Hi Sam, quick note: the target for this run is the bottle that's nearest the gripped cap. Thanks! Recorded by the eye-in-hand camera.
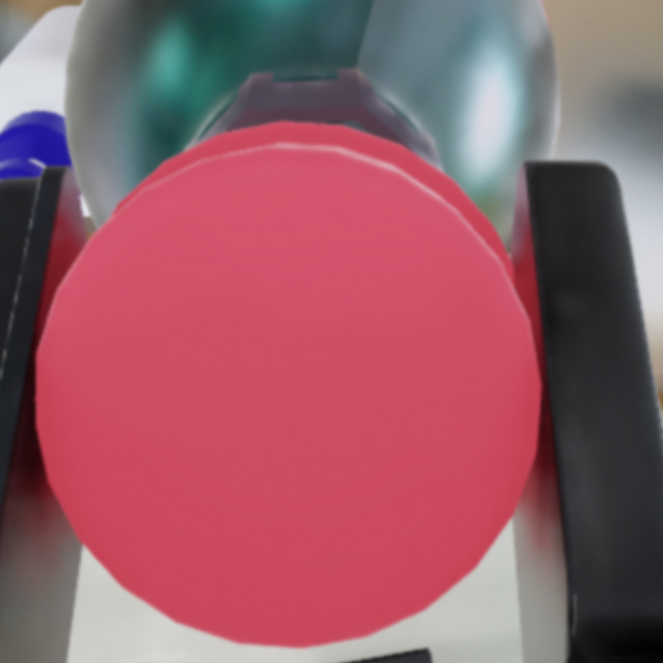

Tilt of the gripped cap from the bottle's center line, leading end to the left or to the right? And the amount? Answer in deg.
Right, 1.5 degrees
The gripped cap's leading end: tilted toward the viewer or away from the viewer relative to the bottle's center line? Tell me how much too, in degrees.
Away, 12.8 degrees
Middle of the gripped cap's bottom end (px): (297,354)
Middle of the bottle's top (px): (311,243)
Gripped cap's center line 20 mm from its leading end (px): (285,403)
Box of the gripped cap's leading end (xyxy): [68, 121, 530, 578]
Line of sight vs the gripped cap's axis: 8.6 degrees
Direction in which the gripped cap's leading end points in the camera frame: [0.05, -0.12, 0.99]
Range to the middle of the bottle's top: 13.5 cm
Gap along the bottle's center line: 27.0 mm
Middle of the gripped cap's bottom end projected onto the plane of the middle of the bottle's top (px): (303,242)
